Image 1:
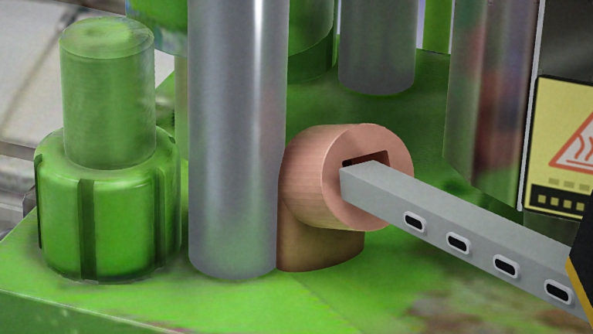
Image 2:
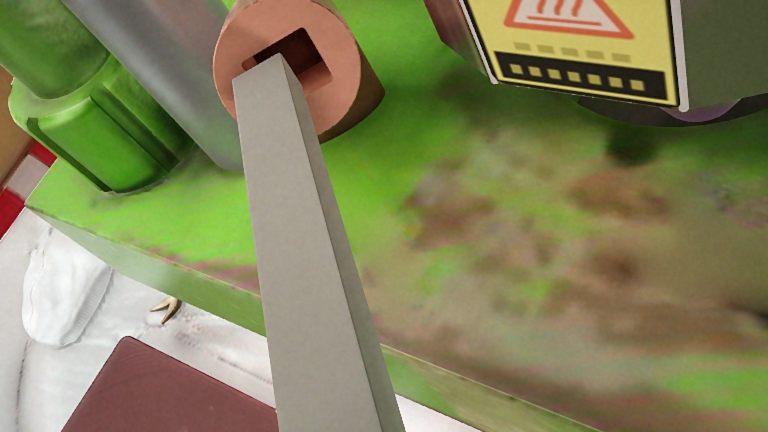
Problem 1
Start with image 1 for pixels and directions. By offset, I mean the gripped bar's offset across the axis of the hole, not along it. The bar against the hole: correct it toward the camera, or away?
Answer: away
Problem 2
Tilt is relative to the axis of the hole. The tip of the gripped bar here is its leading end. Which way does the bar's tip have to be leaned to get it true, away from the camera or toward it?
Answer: Away
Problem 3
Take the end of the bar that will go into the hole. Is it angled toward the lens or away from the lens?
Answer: Toward the lens
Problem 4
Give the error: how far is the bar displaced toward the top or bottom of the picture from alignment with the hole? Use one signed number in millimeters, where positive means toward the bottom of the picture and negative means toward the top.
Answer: +0.8 mm
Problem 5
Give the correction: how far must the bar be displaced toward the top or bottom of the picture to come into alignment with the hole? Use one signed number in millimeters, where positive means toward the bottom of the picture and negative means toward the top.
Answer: -0.8 mm
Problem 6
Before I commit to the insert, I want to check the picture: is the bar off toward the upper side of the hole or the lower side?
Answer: It's off toward the lower side in the picture.
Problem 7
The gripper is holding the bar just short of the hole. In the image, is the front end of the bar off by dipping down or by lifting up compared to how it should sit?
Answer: up
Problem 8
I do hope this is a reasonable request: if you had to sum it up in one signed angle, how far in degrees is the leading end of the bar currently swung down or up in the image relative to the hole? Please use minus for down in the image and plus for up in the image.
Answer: +13°
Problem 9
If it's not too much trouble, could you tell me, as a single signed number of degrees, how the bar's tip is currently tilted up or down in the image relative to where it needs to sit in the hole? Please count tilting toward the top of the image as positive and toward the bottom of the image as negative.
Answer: +13°
